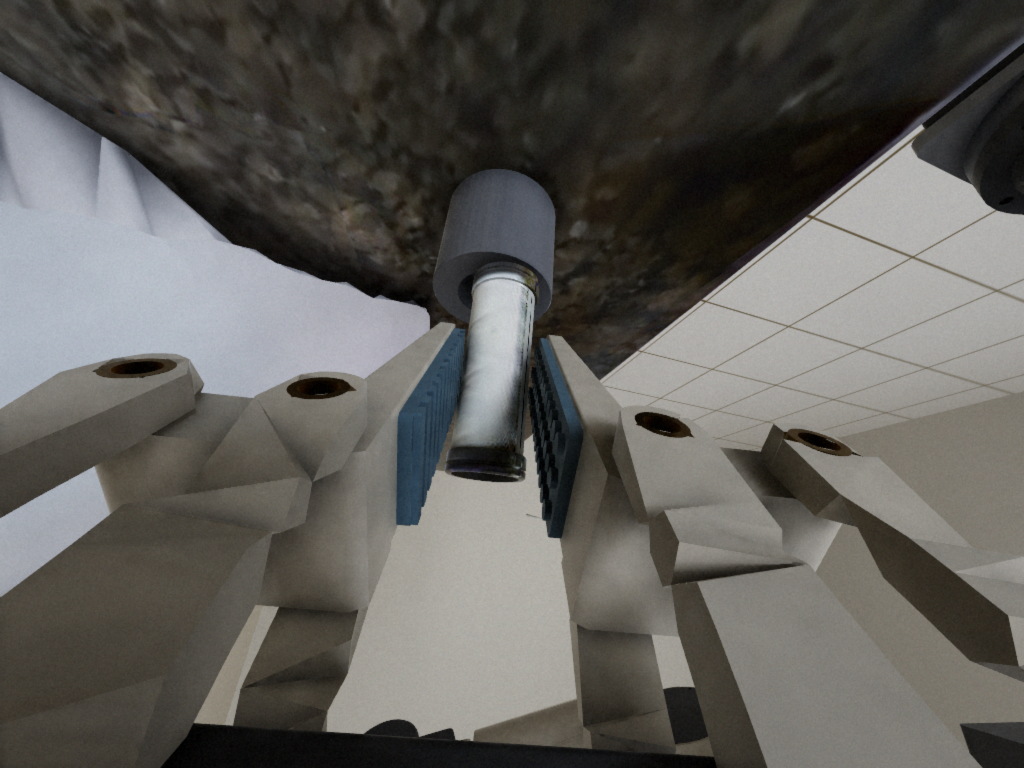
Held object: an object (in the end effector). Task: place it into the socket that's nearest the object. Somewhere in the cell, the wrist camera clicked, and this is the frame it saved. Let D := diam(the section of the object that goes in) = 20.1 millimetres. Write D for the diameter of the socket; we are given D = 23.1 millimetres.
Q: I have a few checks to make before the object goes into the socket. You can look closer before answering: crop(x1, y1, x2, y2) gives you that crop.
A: crop(320, 170, 720, 570)
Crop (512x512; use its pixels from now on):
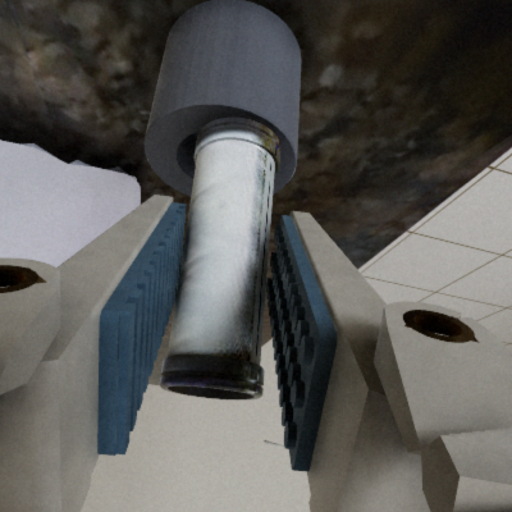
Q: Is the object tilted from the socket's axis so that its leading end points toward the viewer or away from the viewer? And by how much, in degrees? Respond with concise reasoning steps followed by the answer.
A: If it were straight, the object would be seen about 49° from end-on
It's seen about 53° from end-on
Its back end leans 53 - 49 = 4° away from the viewer, so its leading end points toward the viewer
Final answer: Toward, 4°
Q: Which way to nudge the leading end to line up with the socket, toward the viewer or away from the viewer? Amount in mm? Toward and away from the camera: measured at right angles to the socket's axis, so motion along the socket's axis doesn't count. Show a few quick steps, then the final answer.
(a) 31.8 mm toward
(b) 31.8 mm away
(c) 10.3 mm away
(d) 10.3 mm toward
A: Leading end at (238, 144), socket at (220, 161)
Gap along the axis ≈ 2.4 mm
Pushed straight in, it lands at (239, 136)
Its miss has a component of 27.2 px toward the viewer
Scale that way ≈ 2.65 px/mm
Offset = 27.2 / 2.65 = 10.3 mm
Final answer: c
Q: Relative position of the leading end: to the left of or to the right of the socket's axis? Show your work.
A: Leading end at (238, 144), socket at (220, 161)
Gap along the axis ≈ 2.4 mm
Pushed straight in, it lands at (239, 136)
Its miss has a component of 16.1 px to the right
Scale that way ≈ 3.98 px/mm
Offset = 16.1 / 3.98 = 4.0 mm
Final answer: Right
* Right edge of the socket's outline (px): (264, 167)
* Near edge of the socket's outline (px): (223, 130)
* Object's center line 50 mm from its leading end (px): (216, 349)
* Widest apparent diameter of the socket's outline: 89 px
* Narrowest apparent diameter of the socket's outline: 57 px
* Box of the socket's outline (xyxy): [176, 129, 264, 187]
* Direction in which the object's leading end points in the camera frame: [0.08, -0.93, 0.37]
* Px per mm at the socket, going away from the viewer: 2.5
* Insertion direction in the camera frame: [0.08, -0.90, 0.43]
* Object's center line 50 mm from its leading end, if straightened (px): (216, 345)
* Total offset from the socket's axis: 11.0 mm
